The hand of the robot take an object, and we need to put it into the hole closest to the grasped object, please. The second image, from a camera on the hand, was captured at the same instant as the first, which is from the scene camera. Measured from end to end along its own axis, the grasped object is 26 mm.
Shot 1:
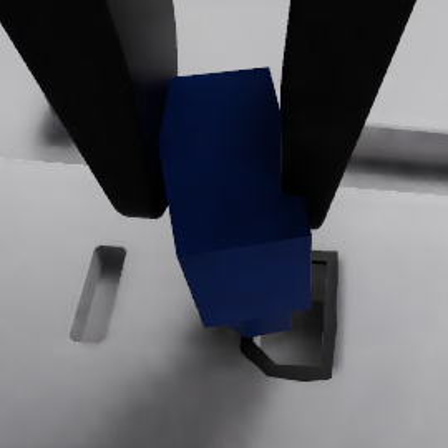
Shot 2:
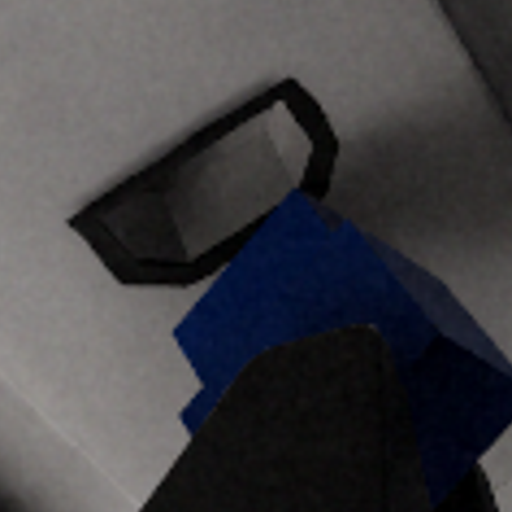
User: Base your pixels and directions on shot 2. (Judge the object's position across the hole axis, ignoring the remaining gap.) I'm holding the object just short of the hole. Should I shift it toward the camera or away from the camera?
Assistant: I should shift it toward the camera.
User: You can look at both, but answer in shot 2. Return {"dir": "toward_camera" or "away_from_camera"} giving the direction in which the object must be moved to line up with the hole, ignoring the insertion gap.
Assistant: {"dir": "toward_camera"}
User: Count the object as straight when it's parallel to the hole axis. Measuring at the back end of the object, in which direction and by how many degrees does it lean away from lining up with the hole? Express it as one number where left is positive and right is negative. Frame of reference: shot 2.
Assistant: -7°
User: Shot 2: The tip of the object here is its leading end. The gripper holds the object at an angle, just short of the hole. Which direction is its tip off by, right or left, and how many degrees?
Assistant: Left, 7 degrees
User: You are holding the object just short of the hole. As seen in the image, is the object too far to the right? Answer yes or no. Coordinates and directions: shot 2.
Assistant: Yes
